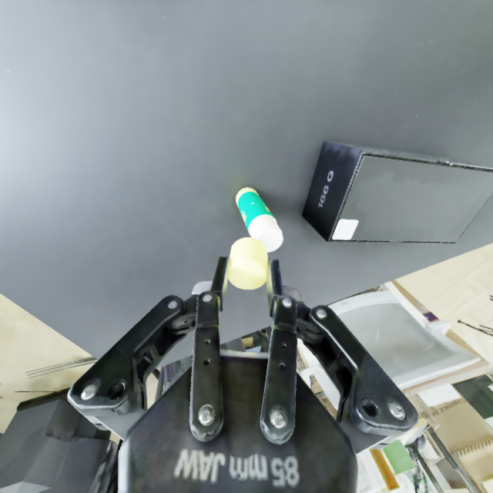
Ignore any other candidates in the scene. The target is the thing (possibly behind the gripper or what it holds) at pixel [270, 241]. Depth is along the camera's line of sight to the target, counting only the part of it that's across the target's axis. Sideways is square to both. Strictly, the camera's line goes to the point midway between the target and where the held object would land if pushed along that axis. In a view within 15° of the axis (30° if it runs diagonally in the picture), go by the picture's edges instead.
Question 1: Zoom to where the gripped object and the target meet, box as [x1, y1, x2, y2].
[170, 170, 310, 310]
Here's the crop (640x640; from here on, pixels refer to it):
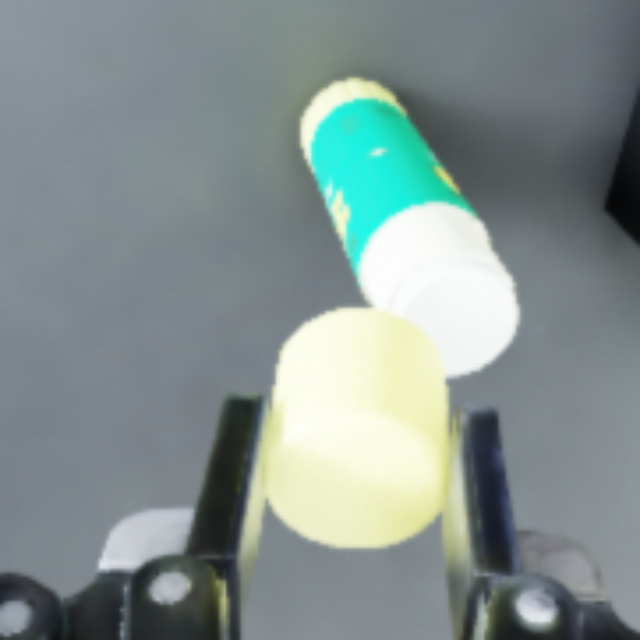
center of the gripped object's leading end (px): (361, 376)
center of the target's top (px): (458, 325)
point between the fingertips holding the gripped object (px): (357, 441)
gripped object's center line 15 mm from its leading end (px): (358, 430)
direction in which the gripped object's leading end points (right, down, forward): [0.04, -0.60, 0.80]
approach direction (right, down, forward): [-0.19, -0.53, 0.83]
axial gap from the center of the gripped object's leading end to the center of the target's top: 10.5 mm
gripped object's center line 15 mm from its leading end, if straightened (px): (378, 424)
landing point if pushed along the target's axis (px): (350, 346)
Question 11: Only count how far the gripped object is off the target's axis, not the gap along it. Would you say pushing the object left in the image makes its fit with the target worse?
Yes
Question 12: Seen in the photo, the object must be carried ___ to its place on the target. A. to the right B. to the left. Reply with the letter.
A
